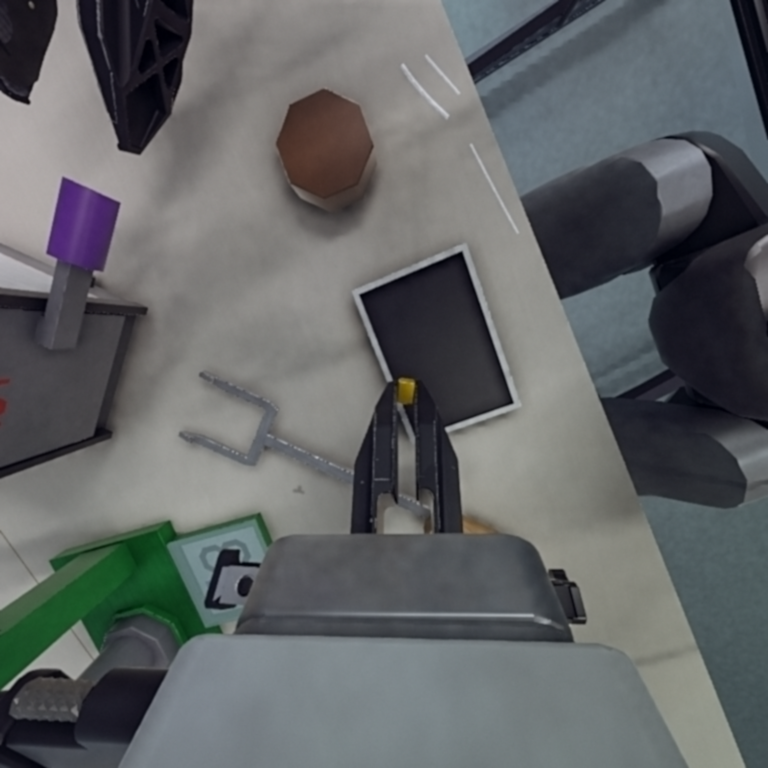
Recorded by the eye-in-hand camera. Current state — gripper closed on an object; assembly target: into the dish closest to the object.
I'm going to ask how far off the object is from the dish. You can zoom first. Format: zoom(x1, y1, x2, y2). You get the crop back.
zoom(240, 120, 620, 500)
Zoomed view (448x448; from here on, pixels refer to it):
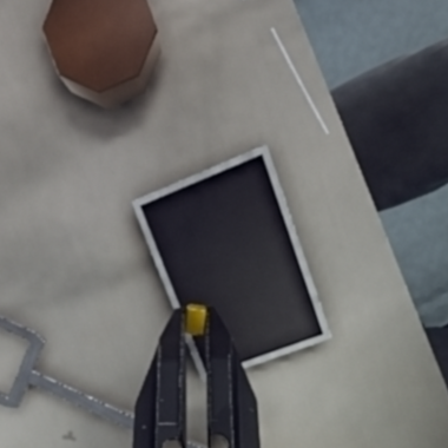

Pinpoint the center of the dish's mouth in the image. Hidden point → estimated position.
[232, 270]

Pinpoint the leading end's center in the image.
[195, 317]

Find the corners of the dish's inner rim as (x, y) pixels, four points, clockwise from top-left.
[138, 205], [262, 152], [324, 334], [206, 376]

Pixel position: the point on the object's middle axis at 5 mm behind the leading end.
[195, 320]

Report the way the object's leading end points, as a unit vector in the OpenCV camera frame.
[0.08, -0.19, 0.98]

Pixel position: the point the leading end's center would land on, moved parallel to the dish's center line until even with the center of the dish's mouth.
[195, 309]

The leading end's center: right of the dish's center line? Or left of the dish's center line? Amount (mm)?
left, 16.8 mm

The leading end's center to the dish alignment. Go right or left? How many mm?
right, 16.8 mm

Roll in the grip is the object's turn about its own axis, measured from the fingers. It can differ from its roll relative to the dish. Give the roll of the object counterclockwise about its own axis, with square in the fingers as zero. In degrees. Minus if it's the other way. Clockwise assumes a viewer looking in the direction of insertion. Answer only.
-8.5

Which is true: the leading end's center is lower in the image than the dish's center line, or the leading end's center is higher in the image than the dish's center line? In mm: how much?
lower, 18.2 mm

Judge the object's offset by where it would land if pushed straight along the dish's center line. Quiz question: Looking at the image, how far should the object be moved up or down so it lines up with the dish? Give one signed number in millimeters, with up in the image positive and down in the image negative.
+18.2 mm
